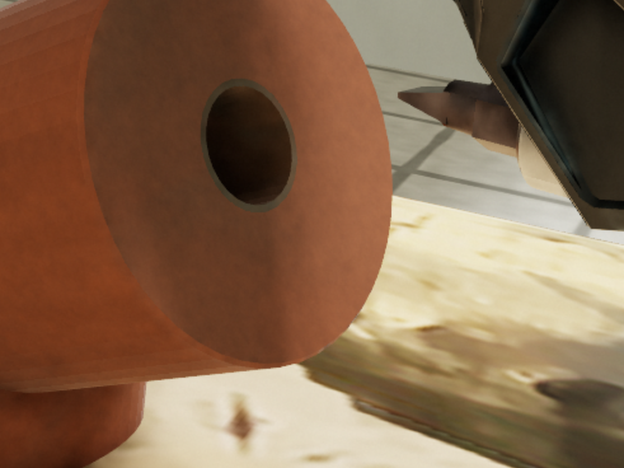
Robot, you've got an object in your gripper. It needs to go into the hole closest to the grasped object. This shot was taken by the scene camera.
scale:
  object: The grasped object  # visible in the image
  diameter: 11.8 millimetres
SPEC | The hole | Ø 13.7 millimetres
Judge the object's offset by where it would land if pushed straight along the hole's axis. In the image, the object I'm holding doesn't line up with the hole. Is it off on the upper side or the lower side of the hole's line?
upper
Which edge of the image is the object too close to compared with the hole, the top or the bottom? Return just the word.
top
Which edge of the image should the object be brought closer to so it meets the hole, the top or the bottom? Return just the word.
bottom
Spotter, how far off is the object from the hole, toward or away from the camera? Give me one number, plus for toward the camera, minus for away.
+1.1 mm
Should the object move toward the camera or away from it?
away
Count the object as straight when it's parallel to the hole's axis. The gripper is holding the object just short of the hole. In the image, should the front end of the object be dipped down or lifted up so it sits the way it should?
down
